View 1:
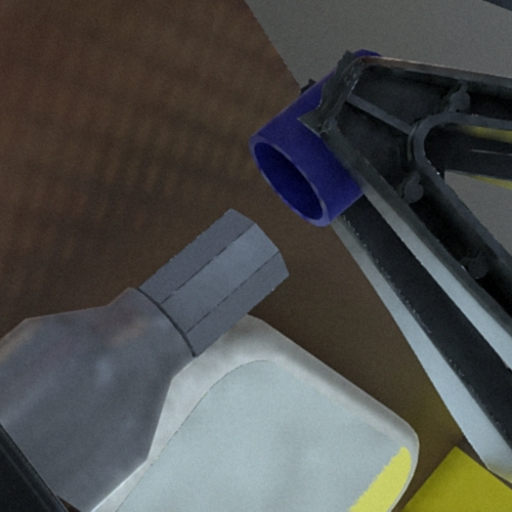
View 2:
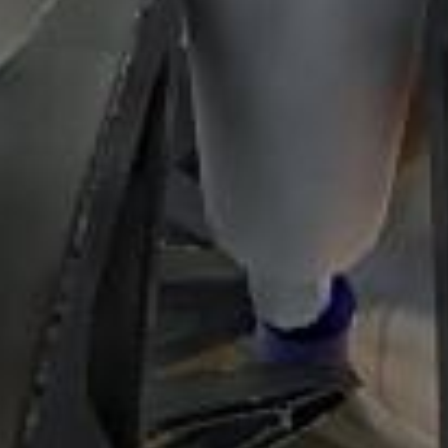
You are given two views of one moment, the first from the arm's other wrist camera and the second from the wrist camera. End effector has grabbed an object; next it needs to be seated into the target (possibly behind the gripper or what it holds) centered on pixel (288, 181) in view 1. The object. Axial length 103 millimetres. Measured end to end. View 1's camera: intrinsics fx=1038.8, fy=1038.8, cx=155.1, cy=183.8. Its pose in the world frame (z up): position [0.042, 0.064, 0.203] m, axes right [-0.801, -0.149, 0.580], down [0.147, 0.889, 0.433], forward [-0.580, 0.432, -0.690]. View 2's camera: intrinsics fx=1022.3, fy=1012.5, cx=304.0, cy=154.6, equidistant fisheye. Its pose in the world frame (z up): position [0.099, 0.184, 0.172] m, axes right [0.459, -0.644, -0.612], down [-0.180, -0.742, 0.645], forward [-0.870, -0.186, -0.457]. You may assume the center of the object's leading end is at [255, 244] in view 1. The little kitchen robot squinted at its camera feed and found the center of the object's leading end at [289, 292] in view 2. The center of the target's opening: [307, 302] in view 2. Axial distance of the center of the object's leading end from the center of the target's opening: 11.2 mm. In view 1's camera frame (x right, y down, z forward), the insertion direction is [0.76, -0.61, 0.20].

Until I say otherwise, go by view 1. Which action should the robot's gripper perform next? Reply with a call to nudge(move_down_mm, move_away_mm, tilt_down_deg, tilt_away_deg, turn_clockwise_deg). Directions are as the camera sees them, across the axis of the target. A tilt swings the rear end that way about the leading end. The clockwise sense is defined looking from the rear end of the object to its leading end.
nudge(-4.3, 3.3, -1, 4, 0)
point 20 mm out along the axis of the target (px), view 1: [189, 262]
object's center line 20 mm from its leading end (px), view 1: [155, 332]
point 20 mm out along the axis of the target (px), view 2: [311, 246]
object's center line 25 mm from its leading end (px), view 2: [291, 225]
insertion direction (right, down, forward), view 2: [-0.03, 0.60, 0.80]
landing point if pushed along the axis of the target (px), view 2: [287, 322]
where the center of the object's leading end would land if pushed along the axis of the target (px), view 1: [311, 198]
